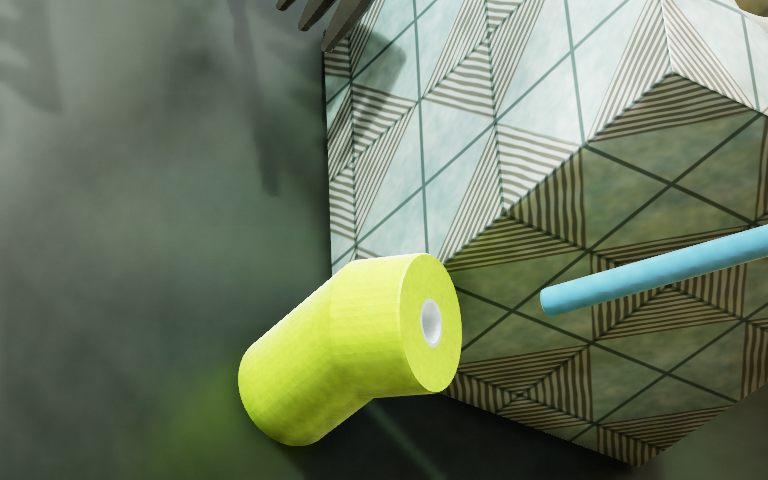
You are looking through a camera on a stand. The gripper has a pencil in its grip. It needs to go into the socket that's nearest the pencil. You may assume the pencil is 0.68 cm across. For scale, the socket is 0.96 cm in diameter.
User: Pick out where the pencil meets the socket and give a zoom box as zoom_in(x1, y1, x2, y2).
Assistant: zoom_in(350, 170, 650, 470)
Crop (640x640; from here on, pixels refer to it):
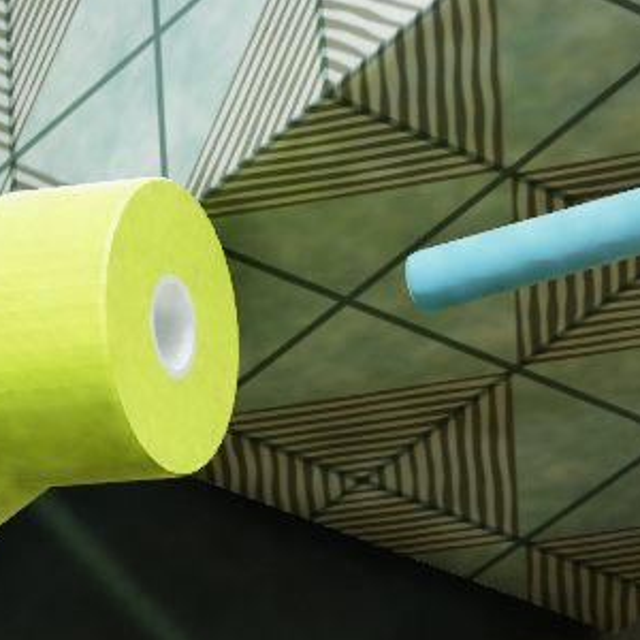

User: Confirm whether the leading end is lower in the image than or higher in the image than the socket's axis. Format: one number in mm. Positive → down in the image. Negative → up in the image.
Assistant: -2.0

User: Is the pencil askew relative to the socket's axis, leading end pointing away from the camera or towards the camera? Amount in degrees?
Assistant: towards, 5.5°

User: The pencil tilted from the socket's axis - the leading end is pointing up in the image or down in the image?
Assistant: down

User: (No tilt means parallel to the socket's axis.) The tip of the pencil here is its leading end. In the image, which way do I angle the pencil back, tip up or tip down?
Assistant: Tip up

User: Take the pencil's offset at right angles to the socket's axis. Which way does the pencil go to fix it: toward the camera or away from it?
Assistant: Toward the camera, 2.1 mm.

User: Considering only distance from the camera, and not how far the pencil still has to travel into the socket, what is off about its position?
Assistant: It is too far from the camera

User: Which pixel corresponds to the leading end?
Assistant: [413, 285]

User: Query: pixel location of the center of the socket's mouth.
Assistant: [173, 326]

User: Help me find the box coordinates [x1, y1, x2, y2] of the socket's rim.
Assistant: [154, 282, 193, 369]

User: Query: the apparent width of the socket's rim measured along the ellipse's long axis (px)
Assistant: 87 px

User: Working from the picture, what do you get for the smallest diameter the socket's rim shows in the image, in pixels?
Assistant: 38 px

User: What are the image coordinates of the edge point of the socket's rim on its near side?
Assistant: [154, 328]

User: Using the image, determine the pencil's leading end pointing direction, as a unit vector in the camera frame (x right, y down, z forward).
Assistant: [-0.89, 0.27, 0.36]

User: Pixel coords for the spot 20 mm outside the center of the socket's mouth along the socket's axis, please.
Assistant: [339, 310]

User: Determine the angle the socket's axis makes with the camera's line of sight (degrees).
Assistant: 63.7°

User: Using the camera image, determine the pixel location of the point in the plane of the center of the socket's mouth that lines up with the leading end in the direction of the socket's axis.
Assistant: [180, 307]
